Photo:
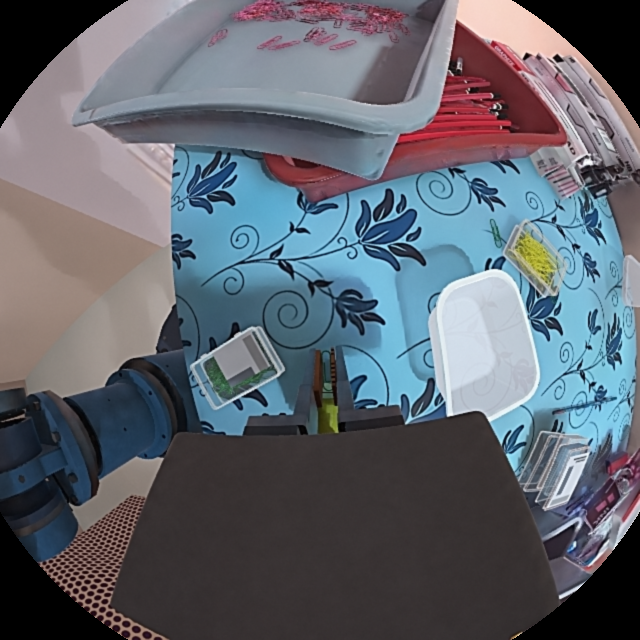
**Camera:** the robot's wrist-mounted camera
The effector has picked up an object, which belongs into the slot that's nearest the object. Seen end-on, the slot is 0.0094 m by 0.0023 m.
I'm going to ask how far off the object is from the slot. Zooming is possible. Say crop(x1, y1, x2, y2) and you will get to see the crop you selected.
crop(270, 330, 370, 430)
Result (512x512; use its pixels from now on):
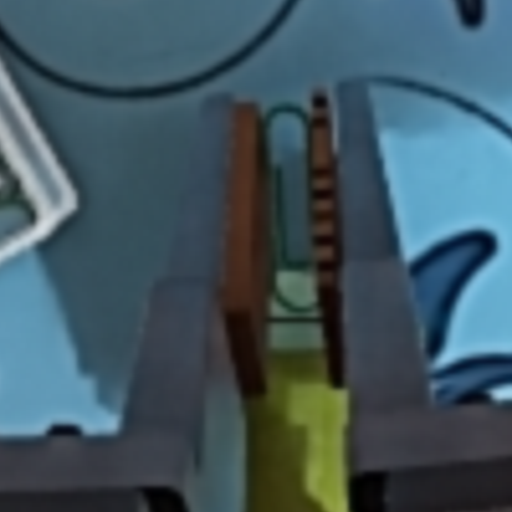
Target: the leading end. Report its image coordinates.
(301, 314)
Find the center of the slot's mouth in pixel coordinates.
(288, 320)
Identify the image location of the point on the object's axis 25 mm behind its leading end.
(292, 135)
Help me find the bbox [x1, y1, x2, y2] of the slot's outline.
[254, 317, 323, 322]
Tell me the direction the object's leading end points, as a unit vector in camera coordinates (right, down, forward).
[0.06, 0.99, 0.13]
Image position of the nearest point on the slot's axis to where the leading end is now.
(288, 310)
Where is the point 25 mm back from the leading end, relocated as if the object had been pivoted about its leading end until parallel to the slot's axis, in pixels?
(303, 130)
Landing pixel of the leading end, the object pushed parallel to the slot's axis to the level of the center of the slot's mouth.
(301, 324)
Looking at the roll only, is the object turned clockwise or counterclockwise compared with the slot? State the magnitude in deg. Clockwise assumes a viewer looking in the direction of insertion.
Can't tell exactly from this view: somewhere between 19° clockwise and 21° counterclockwise. A closer look or another angle would help.
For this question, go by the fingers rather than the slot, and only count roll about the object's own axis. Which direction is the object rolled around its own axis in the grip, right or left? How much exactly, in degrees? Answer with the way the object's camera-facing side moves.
Hard to tell from this view: somewhere between 34° left and 5° right. I'd look again from closer, or from another side.
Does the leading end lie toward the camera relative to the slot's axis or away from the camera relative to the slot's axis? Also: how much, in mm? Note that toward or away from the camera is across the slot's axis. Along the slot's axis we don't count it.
Hard to tell from this view: probably between 4.0 mm toward and 7.0 mm away. I'd look again from closer, or from another side.
